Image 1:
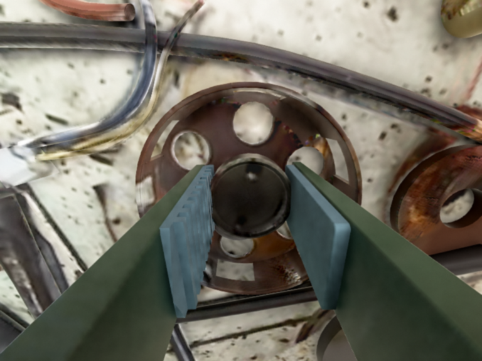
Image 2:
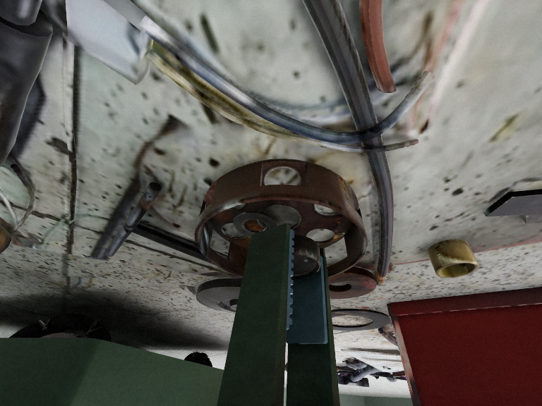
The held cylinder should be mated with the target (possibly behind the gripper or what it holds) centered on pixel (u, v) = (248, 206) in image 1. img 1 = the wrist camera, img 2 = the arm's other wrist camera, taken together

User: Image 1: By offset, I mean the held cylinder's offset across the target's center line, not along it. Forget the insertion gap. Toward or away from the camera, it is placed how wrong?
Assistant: Too much toward the camera
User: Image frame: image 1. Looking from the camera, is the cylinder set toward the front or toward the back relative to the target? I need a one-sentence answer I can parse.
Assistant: It is set toward the front.
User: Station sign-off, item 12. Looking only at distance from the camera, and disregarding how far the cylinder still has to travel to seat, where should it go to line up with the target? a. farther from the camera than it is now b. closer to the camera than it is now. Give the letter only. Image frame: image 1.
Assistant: a
